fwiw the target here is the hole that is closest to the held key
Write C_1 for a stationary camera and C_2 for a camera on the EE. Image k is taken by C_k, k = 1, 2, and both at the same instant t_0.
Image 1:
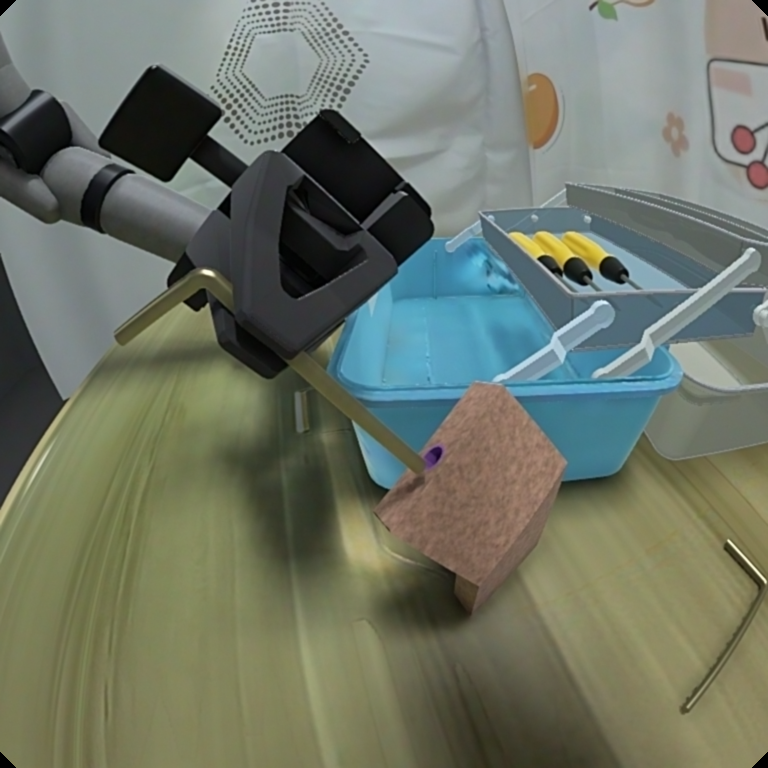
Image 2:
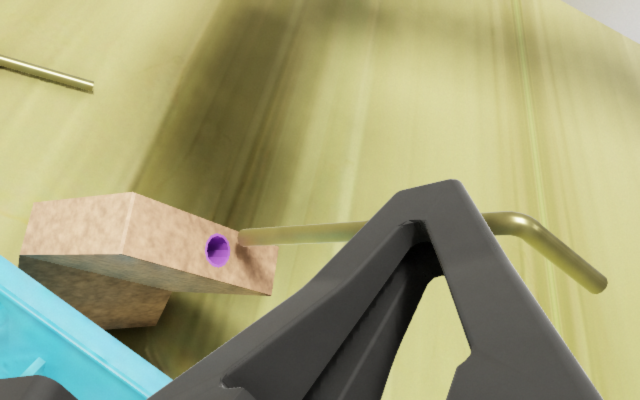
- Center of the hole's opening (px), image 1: (432, 457)
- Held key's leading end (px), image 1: (420, 467)
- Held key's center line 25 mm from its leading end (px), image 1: (351, 408)
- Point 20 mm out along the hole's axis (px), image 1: (382, 413)
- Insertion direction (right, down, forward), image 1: [0.70, 0.64, 0.32]
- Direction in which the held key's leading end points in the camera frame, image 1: [0.69, 0.64, 0.33]
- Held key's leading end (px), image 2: (243, 237)
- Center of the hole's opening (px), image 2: (217, 250)
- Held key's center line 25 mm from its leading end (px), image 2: (322, 233)
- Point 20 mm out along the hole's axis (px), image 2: (278, 249)
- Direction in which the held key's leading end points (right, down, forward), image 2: [-0.80, 0.07, 0.59]
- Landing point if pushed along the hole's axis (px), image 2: (233, 238)
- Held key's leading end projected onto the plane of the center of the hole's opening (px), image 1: (429, 474)
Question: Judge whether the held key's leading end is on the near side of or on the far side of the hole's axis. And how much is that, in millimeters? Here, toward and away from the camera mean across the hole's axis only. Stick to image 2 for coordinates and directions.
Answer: 5.5 mm to the far side
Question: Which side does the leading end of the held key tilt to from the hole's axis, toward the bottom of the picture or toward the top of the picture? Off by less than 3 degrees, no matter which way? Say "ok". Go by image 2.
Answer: ok
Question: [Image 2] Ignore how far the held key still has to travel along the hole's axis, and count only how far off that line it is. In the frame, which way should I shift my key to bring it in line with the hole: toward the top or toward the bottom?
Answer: bottom
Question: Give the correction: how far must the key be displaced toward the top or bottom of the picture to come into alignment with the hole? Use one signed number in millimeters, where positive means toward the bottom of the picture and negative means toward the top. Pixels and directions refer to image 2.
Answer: +3.0 mm
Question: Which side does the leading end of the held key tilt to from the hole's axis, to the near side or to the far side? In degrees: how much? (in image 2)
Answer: 0 degrees
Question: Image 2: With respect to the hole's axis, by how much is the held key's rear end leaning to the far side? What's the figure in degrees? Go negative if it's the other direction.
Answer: 0
